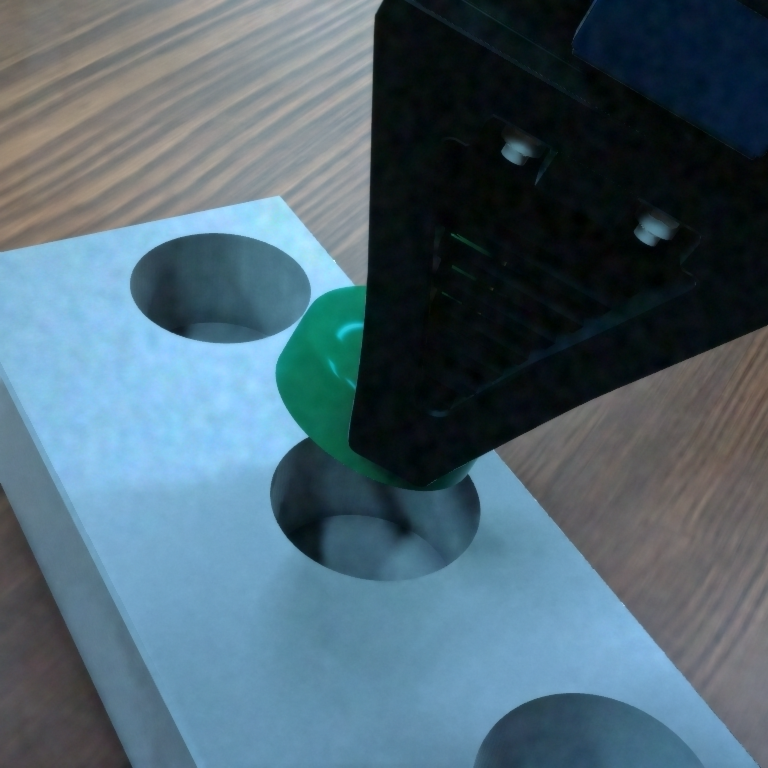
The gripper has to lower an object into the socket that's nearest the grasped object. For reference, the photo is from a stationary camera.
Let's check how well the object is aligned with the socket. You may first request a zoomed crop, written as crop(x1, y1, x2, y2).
crop(170, 210, 610, 650)
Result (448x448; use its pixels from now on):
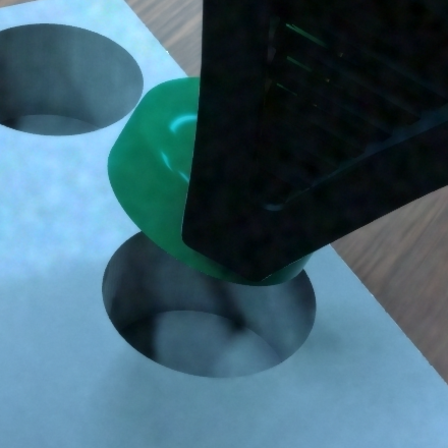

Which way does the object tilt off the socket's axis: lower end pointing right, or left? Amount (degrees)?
19.0 degrees left

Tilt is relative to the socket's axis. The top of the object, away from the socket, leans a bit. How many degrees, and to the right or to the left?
19.0° to the right

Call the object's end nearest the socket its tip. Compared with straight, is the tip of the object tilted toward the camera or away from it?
The tip is tilted 8.0° toward the camera.

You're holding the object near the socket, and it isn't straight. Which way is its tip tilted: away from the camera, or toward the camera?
toward
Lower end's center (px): (209, 204)
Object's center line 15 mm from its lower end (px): (248, 143)
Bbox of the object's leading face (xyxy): [107, 129, 308, 287]
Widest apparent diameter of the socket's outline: 216 px
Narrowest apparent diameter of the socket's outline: 156 px
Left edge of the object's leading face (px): (108, 155)
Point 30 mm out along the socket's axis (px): (230, 178)
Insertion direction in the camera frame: [-0.13, 0.74, 0.66]

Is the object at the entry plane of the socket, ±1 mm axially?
No
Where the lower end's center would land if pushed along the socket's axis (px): (195, 290)
